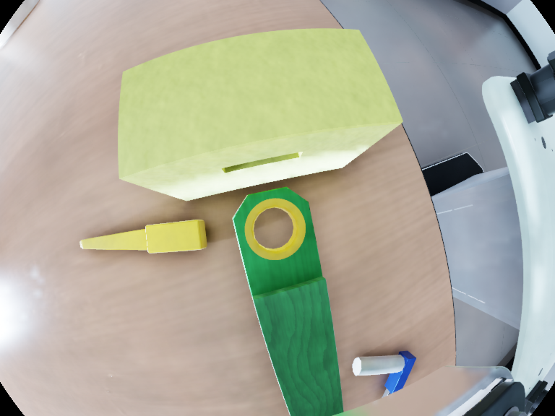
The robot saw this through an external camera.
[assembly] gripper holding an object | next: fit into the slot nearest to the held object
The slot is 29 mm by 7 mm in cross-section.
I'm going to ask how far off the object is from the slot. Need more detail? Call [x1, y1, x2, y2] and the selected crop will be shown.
[60, 76, 400, 416]
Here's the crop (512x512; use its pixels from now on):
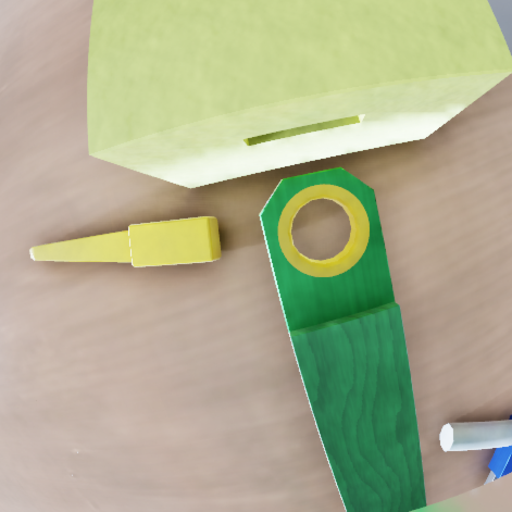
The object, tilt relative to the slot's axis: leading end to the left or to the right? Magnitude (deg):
0 degrees
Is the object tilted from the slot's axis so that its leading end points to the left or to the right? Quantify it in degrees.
0 degrees
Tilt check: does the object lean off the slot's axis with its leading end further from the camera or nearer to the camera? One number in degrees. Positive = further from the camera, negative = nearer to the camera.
-6
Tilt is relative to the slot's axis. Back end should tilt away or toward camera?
toward
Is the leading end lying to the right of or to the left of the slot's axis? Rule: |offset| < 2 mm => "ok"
ok
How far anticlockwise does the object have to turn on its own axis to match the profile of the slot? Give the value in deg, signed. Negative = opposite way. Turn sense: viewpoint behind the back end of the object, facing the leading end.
8
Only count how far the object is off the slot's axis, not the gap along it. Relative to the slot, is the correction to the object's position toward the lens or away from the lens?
Toward the lens
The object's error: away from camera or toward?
Away from the camera.
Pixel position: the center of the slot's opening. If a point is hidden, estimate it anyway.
(304, 129)
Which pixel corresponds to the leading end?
(310, 173)
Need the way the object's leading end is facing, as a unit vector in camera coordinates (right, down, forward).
[-0.21, -0.98, -0.04]
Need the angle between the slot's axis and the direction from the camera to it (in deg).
74
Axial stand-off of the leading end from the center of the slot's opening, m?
0.0102 m
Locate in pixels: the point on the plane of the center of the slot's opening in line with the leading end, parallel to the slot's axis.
(301, 133)
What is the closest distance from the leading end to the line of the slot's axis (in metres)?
0.0029
